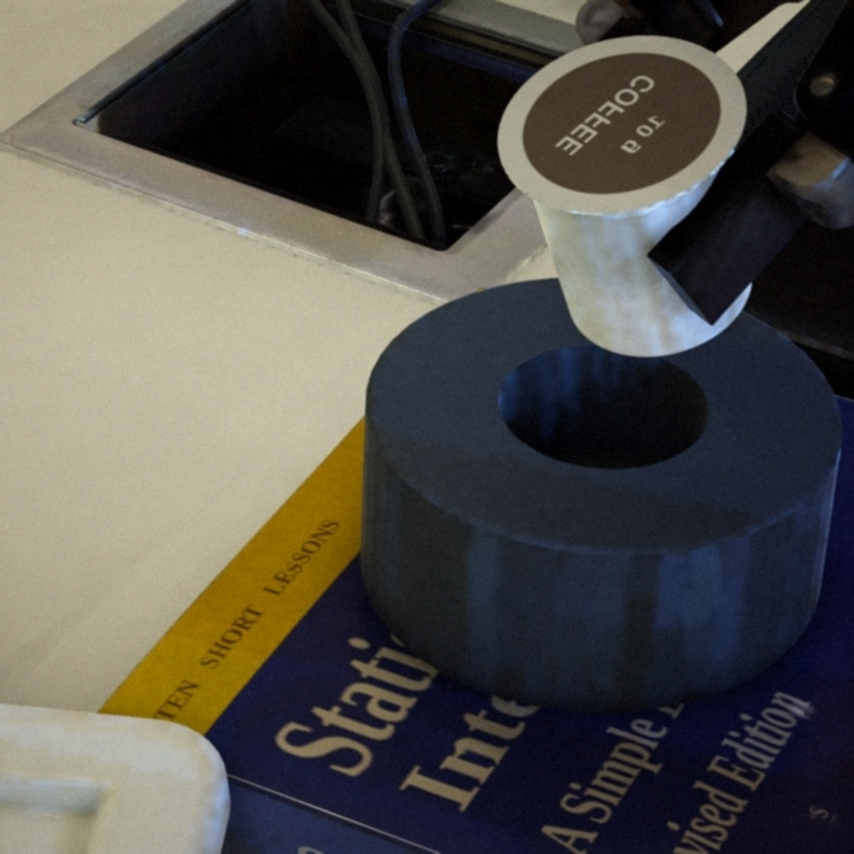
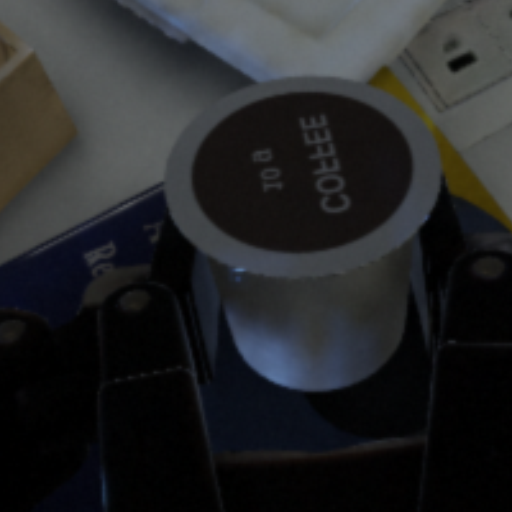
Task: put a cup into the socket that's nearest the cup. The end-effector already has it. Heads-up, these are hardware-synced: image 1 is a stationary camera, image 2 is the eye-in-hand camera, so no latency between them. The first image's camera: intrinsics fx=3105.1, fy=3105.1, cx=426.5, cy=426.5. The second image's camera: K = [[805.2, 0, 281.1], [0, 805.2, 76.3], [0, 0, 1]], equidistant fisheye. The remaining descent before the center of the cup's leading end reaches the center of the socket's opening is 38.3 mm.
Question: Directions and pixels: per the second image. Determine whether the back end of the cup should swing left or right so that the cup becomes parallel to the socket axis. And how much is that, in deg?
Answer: 2° right
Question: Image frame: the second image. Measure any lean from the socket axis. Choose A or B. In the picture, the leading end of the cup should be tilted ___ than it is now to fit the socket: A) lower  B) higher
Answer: B
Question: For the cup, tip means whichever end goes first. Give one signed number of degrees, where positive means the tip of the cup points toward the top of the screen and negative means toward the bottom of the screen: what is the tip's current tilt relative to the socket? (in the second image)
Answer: -19
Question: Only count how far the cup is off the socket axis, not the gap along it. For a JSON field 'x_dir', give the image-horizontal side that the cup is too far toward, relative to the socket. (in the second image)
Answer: left
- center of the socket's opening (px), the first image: [603, 405]
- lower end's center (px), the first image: [660, 290]
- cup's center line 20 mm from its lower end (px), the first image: [644, 220]
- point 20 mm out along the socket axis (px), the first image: [610, 327]
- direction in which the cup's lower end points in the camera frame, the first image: [0.21, 0.65, 0.73]
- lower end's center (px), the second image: [318, 317]
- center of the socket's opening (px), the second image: [380, 354]
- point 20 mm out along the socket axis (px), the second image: [385, 336]
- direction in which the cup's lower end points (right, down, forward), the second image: [0.09, 0.77, 0.63]
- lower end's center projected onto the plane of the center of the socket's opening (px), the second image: [320, 354]
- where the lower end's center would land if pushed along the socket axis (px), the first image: [645, 443]
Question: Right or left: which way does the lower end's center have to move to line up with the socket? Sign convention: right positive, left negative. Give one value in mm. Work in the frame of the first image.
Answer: -9.4
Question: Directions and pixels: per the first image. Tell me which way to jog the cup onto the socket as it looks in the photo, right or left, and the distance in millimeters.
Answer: Left, 9.4 millimeters
